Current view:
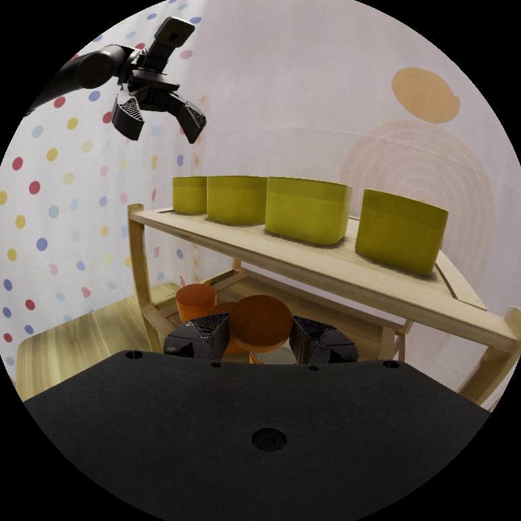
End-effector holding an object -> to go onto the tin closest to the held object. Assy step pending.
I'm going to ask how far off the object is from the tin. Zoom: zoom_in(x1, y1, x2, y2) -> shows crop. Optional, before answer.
zoom_in(160, 250, 320, 410)
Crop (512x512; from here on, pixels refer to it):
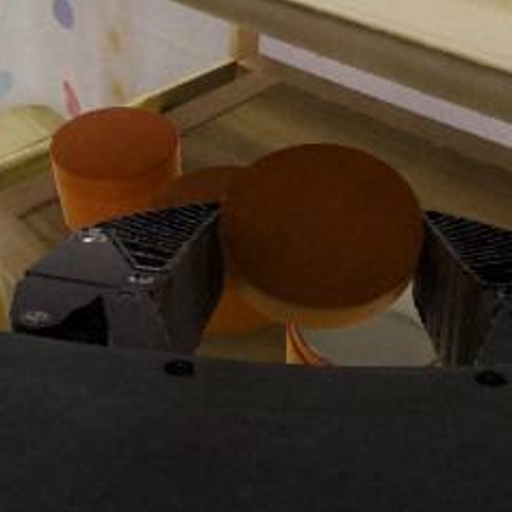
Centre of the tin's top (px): (377,308)
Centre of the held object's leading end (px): (320,241)
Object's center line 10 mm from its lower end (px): (321,220)
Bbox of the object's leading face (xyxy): [222, 167, 418, 330]
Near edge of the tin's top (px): (372,377)
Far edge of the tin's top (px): (381,251)
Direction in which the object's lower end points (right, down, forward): [-0.03, 0.79, 0.61]
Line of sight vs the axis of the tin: 42°
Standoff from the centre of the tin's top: 25.6 mm
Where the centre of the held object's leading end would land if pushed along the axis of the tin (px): (315,305)
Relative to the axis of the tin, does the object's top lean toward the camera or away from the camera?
Toward
